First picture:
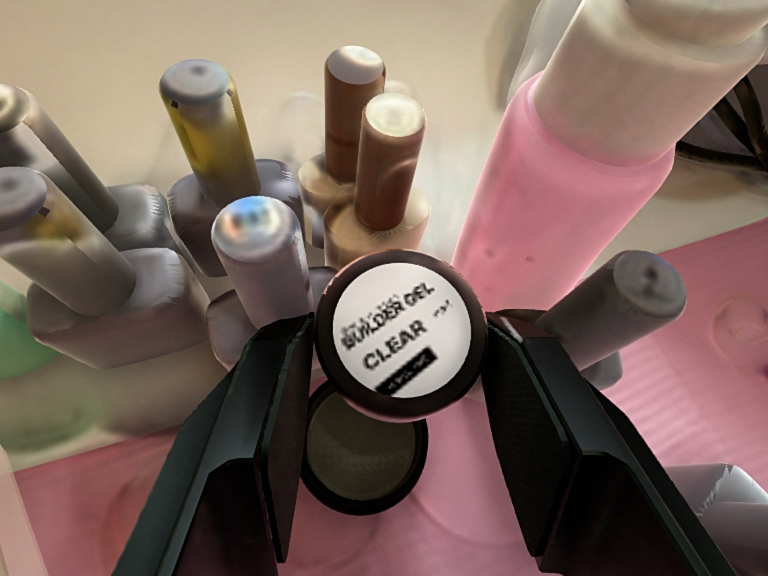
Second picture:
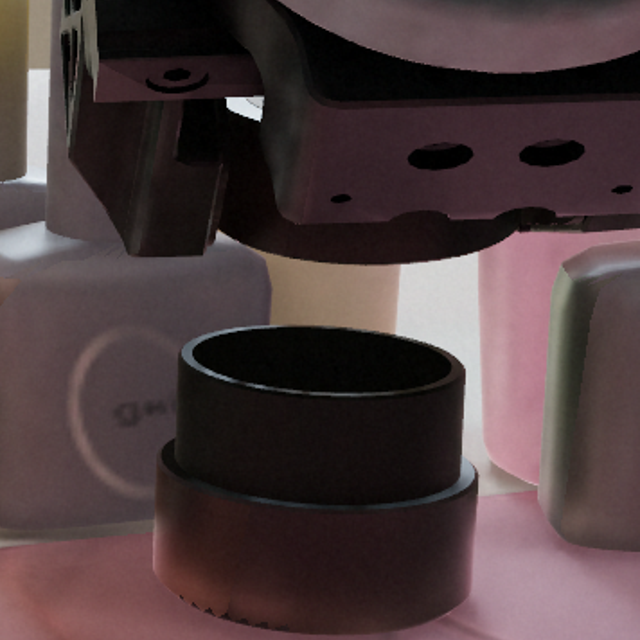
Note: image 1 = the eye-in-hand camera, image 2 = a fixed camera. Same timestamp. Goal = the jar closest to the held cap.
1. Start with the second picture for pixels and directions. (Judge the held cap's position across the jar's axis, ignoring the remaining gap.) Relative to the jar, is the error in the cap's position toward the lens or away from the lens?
Away from the lens

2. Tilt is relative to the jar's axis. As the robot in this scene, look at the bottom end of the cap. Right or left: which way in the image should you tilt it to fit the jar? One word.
left

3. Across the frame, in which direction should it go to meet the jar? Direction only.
left

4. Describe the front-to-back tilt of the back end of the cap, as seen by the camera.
Leaning toward the camera

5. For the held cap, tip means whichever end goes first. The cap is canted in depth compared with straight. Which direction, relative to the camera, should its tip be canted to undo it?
Toward the camera
